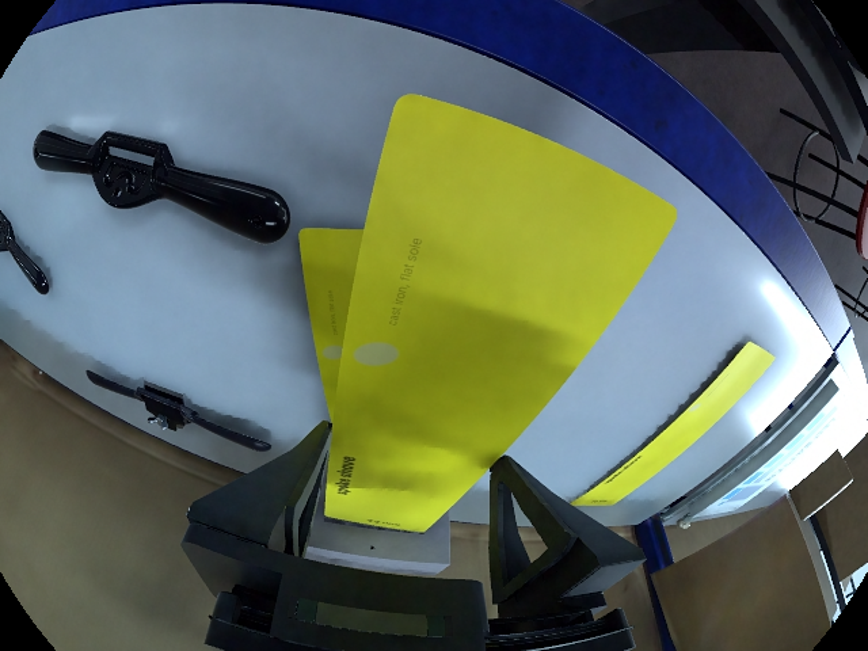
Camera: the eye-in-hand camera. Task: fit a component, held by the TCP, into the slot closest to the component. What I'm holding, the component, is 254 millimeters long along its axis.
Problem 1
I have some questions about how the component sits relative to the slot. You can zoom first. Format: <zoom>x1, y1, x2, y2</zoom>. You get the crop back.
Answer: <zoom>80, 141, 590, 651</zoom>
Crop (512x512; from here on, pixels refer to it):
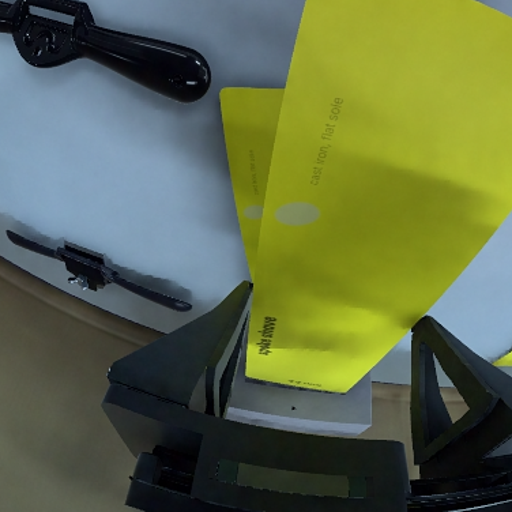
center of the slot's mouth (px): (295, 387)

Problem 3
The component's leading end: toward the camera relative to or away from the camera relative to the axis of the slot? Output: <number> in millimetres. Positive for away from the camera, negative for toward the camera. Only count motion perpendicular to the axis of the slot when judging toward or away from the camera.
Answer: 0

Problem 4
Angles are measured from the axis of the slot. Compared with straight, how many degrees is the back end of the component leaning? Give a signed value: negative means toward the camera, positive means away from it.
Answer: -2°

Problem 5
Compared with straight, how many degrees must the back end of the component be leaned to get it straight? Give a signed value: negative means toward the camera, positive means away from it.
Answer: +2°
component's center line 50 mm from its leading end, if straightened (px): (304, 361)
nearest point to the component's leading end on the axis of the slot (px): (296, 386)
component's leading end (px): (295, 385)

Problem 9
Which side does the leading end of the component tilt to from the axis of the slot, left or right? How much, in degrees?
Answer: left, 3°
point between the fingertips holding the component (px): (338, 310)
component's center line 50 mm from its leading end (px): (307, 365)
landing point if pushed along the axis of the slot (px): (295, 387)
